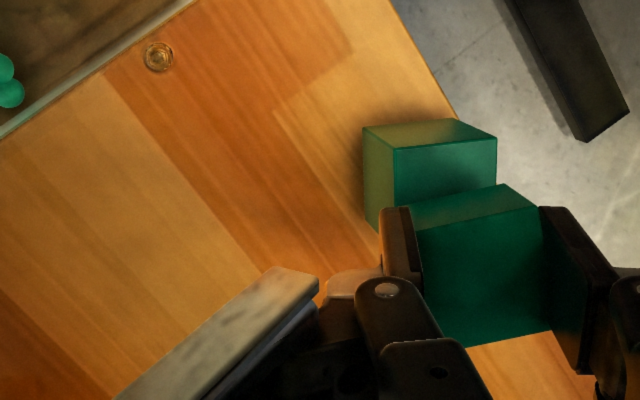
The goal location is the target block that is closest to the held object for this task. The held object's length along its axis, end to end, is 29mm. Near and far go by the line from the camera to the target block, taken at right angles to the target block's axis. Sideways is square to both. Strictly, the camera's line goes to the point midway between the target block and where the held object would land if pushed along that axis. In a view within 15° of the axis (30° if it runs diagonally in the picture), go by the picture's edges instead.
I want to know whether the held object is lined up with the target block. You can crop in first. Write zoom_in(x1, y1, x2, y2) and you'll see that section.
zoom_in(290, 50, 640, 400)
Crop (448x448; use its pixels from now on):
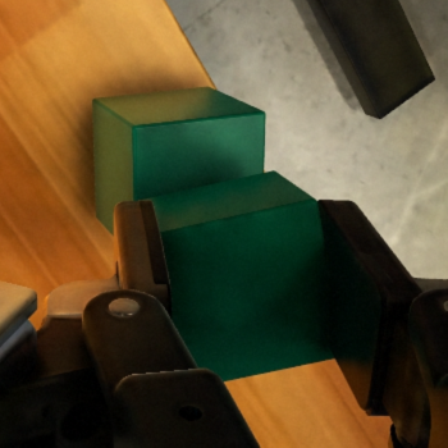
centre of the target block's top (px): (200, 187)
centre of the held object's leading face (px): (217, 253)
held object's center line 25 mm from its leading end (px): (243, 290)
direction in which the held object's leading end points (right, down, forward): [0.02, -0.19, 0.98]
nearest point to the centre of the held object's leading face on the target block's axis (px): (216, 198)
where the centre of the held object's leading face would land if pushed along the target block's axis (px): (202, 240)
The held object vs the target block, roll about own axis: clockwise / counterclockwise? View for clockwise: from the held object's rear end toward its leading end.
counterclockwise
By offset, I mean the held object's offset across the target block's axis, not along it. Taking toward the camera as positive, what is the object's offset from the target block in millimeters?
-8.4 mm
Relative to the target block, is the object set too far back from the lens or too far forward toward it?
Too far back from the lens, 8.4 mm.
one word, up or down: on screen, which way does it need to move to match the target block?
up
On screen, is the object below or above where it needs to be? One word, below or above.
below
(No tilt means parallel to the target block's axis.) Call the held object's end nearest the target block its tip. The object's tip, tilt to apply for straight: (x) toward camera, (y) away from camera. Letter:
x
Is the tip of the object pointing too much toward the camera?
No
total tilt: 16.0°
